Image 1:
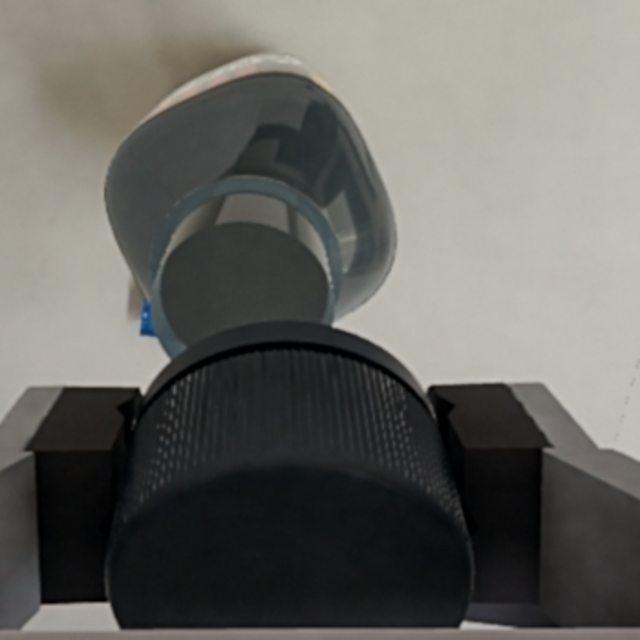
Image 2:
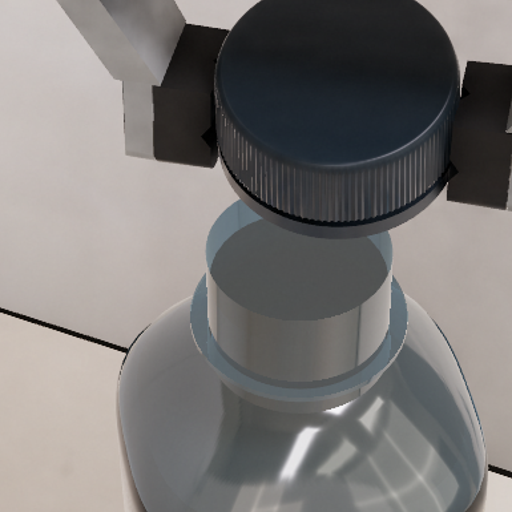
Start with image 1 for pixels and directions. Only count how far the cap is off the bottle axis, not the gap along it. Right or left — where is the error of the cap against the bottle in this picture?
Right

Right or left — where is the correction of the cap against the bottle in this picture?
Left

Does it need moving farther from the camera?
No.

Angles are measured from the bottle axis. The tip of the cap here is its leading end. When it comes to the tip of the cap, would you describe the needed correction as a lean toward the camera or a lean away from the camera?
Away
